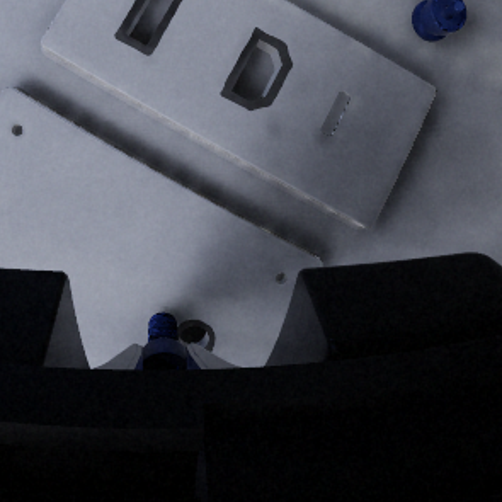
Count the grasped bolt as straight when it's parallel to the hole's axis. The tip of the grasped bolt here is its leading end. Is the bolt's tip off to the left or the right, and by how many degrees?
The right, 2°
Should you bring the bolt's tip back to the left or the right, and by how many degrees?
The left, 2°
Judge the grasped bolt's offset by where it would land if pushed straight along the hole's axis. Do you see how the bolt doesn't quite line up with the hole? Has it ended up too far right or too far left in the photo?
It's ended up too far left.
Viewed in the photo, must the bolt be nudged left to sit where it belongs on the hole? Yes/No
No
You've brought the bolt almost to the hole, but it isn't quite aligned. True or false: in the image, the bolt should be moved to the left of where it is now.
False
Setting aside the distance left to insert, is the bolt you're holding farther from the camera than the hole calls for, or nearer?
Nearer
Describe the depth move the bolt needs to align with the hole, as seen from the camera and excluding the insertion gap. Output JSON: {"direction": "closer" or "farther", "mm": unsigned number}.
{"direction": "farther", "mm": 7}
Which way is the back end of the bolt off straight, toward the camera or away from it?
Away from the camera, by 12°.
